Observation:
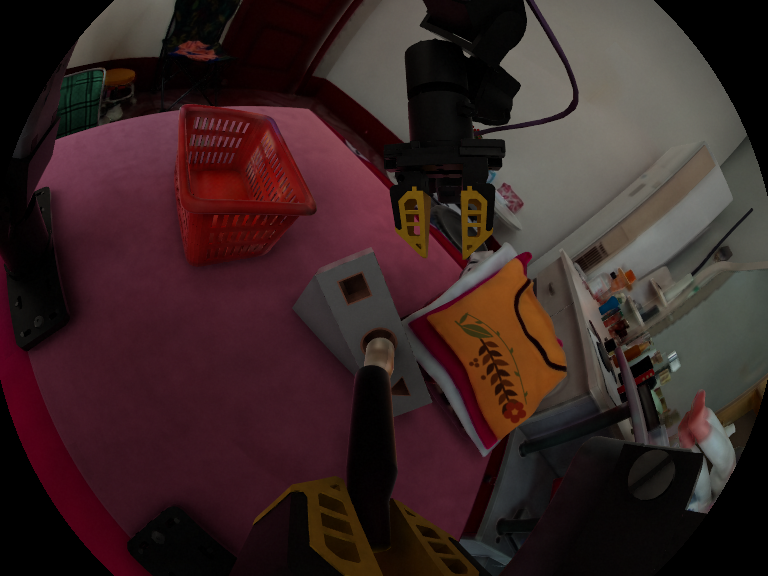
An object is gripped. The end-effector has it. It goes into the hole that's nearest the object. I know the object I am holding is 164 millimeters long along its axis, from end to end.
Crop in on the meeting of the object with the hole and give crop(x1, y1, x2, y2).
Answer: crop(340, 320, 440, 420)
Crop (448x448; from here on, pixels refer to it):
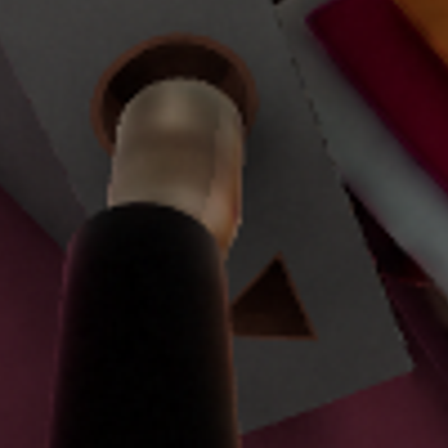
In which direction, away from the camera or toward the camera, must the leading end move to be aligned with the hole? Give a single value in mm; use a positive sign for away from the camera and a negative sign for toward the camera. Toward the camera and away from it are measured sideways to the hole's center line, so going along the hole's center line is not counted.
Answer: 0
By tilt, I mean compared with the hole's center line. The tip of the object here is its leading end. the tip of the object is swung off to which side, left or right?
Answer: right
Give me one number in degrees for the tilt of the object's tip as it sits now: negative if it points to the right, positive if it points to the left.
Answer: -5°
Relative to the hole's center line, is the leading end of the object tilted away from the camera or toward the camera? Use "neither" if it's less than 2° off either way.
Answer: neither
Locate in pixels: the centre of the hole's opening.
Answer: [174, 108]
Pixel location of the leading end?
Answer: [179, 129]
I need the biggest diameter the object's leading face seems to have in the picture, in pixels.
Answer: 122
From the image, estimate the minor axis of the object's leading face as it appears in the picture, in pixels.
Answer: 105
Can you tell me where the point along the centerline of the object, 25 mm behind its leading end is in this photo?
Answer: [180, 198]
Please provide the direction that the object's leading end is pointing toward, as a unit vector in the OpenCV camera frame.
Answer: [-0.02, -0.26, 0.96]
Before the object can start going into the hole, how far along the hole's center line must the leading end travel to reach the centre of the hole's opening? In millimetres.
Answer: 8 mm
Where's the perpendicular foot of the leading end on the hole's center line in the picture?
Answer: [178, 128]
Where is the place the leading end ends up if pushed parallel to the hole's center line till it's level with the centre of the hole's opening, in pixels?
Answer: [175, 109]
